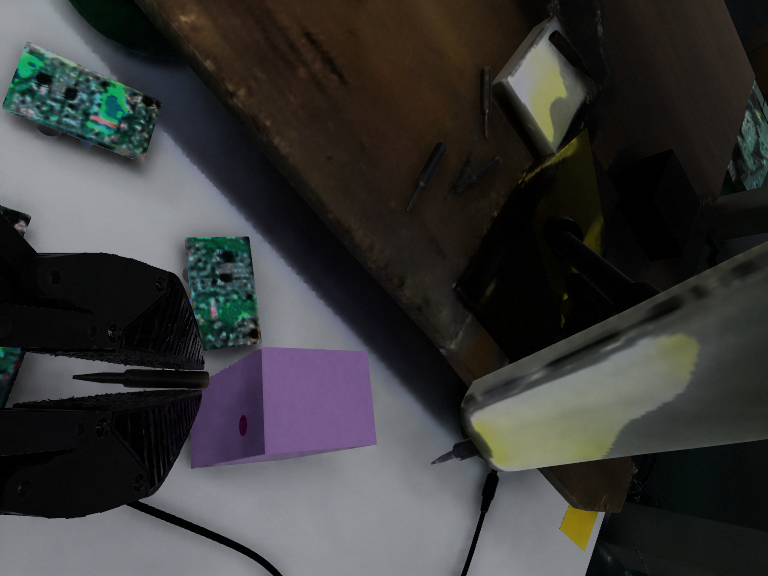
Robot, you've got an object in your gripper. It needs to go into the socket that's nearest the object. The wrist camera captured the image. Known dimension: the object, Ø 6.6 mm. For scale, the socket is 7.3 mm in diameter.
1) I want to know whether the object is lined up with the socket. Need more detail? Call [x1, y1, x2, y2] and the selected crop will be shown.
[80, 230, 290, 440]
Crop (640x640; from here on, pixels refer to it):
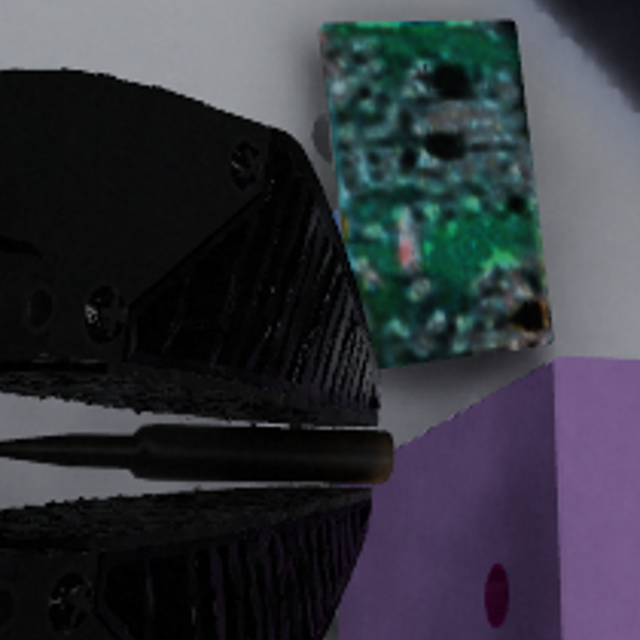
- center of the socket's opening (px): [496, 595]
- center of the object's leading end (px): [386, 457]
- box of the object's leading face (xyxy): [377, 430, 394, 484]
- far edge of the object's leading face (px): [377, 458]
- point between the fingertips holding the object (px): [339, 456]
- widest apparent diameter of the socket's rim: 58 px
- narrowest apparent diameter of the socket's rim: 22 px
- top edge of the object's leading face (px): [387, 430]
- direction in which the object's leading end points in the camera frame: [0.80, 0.13, 0.58]
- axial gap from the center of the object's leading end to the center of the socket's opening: 17 mm
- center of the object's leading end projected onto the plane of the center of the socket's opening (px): [511, 457]

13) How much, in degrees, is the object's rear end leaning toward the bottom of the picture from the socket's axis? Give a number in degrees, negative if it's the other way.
-1

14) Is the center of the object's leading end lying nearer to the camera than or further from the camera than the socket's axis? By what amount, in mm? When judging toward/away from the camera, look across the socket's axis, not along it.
nearer, 3 mm

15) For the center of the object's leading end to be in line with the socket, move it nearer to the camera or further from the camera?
further
